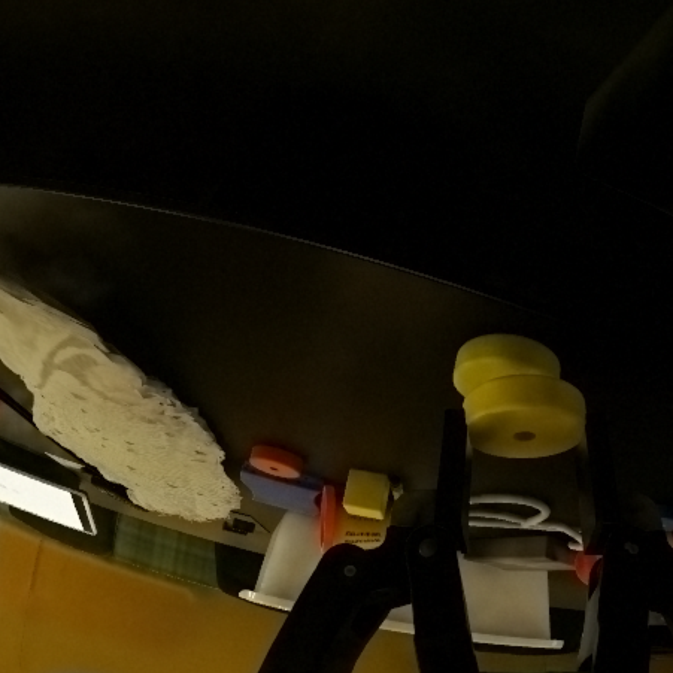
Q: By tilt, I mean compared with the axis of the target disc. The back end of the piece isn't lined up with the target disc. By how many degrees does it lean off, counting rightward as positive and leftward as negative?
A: +7°

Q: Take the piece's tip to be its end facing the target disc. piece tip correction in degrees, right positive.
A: 7

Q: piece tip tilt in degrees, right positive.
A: -7

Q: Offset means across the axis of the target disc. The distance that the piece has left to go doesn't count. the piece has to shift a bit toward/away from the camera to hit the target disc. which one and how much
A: away, 15.9 mm

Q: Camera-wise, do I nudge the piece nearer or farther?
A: farther

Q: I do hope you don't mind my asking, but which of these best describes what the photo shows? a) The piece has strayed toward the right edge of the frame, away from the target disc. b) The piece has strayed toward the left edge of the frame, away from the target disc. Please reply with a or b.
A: a

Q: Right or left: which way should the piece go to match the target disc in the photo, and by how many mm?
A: Left, 6.5 mm
